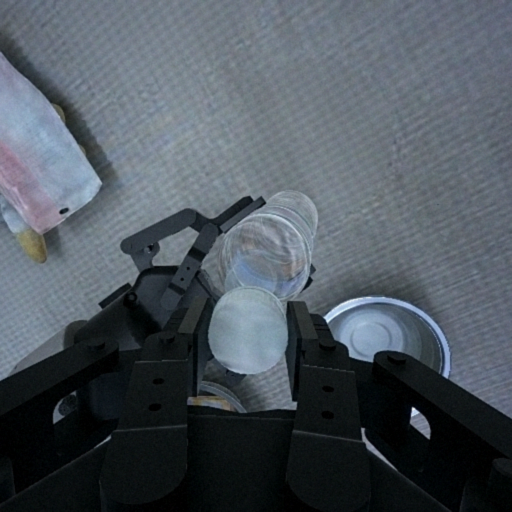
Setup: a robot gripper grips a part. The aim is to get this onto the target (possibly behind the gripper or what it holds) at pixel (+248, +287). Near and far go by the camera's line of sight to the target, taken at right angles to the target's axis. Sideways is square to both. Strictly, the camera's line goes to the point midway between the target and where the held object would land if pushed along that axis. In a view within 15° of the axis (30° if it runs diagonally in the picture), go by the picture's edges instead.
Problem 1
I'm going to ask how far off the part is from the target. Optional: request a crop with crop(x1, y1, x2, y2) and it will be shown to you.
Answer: crop(190, 230, 330, 370)
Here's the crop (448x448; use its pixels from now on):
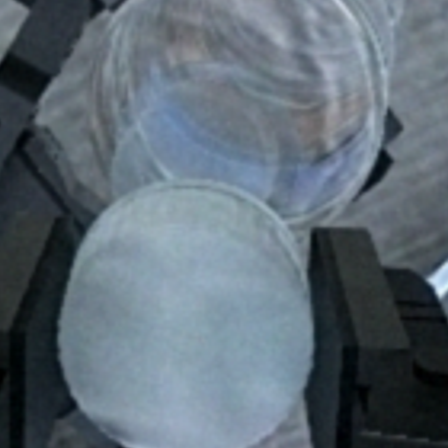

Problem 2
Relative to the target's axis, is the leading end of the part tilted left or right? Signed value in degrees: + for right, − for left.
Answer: -7

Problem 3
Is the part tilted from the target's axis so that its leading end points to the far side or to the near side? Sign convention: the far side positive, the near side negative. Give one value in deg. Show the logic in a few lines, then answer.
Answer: Leading end at [189, 293]
10 mm back along its center line: [185, 325]
If it were straight, that would be at [173, 328]
The difference has a component of 8.4 px to the near side
At about 7.46 px/mm, that's 8.4 / 7.46 = 1.1 mm
Its tail end leans asin(1.1 / 10) = 6° that way, so its leading end points to the far side
So: 6

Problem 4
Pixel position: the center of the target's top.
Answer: [187, 184]

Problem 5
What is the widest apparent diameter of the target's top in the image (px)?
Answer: 160 px

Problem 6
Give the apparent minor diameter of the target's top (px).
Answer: 146 px

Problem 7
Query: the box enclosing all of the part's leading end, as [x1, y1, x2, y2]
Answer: [70, 177, 308, 404]

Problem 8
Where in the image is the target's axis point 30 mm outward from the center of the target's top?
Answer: [144, 259]

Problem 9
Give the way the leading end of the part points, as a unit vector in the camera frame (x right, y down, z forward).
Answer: [0.02, -0.21, 0.98]

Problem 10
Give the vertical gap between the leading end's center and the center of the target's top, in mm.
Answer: 37.5 mm

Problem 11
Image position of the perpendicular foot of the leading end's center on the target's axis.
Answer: [130, 282]

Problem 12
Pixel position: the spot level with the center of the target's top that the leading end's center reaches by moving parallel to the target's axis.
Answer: [235, 192]

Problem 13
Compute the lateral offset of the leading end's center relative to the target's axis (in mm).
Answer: 7.7 mm
